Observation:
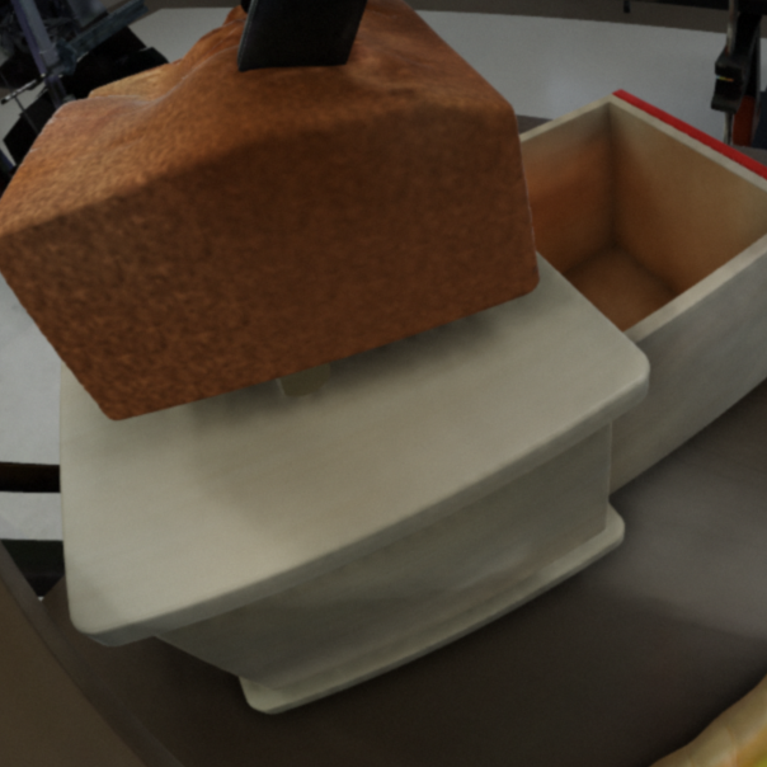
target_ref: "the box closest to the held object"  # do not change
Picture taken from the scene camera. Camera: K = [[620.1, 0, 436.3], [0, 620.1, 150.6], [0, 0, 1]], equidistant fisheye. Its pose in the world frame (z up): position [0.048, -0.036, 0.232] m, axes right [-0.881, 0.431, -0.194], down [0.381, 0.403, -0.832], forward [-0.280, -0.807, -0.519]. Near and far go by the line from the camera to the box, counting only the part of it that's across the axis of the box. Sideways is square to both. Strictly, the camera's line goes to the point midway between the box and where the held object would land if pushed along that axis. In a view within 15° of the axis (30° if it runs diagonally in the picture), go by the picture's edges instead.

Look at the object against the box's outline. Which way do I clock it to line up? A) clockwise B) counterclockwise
B
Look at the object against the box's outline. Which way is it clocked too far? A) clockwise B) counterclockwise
A
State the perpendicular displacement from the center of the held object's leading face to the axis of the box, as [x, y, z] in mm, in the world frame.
[14.5, 10.3, 0.0]
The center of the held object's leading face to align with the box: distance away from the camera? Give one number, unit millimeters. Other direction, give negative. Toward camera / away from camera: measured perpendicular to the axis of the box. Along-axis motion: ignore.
-9.8
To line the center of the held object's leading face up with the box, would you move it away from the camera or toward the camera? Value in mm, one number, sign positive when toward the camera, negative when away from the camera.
9.8
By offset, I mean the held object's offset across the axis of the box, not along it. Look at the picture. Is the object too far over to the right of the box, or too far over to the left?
right
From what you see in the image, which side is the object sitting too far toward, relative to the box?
The right
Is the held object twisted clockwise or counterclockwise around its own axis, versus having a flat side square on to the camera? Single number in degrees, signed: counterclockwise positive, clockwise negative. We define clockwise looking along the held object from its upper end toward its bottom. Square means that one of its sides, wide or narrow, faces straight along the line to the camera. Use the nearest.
-8
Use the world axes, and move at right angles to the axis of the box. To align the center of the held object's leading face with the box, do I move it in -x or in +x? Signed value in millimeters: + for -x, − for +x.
-14.5
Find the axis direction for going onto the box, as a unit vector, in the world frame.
[0.00, 0.00, -1.00]
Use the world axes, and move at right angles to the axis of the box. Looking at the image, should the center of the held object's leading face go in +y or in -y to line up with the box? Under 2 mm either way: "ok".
+y
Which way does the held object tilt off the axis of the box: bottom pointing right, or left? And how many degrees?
left, 1°
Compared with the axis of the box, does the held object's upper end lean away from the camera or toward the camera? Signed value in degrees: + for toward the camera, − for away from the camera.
-1
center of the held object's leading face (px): (297, 246)
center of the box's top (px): (277, 322)
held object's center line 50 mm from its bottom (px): (238, 92)
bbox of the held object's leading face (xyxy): [114, 121, 540, 426]
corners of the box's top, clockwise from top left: (65, 275), (409, 127), (663, 367), (70, 641)
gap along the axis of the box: 14.4 mm
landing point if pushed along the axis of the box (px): (312, 281)
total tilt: 1°
